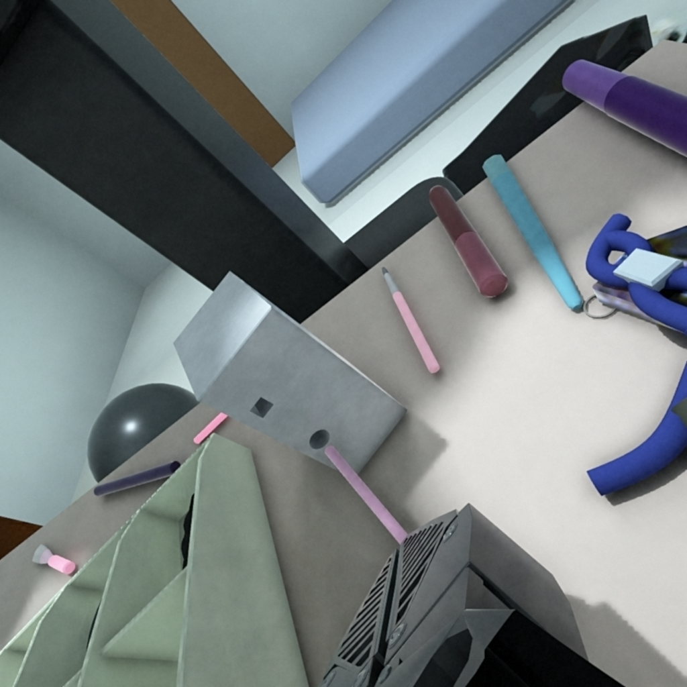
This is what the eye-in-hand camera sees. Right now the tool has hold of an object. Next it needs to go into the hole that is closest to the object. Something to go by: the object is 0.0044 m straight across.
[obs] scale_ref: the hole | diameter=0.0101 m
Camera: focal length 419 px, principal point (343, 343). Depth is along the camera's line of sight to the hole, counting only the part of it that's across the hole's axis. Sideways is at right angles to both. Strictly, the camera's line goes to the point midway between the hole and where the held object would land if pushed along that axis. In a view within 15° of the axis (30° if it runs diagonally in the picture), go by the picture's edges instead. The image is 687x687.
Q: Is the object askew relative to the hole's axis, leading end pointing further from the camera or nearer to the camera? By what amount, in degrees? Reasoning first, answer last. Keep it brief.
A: If it were straight, the object would be seen about 45° from end-on
It's seen about 62° from end-on
Its tail end leans 62 - 45 = 17° further from the camera, so its leading end points nearer to the camera
=> 17° nearer
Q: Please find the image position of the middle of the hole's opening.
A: (319, 439)
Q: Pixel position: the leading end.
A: (327, 448)
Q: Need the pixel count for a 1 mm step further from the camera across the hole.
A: 1.6
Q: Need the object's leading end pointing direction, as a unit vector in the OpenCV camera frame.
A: [-0.60, -0.54, 0.59]
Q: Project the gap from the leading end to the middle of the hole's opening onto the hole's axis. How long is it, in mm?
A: 6.8 mm
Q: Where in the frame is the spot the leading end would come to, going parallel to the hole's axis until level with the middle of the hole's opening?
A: (321, 439)
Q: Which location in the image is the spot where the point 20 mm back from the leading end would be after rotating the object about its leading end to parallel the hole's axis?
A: (350, 476)
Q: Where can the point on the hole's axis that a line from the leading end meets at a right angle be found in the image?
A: (326, 447)
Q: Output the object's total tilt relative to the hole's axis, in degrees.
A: 17
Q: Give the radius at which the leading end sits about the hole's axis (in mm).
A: 0.8
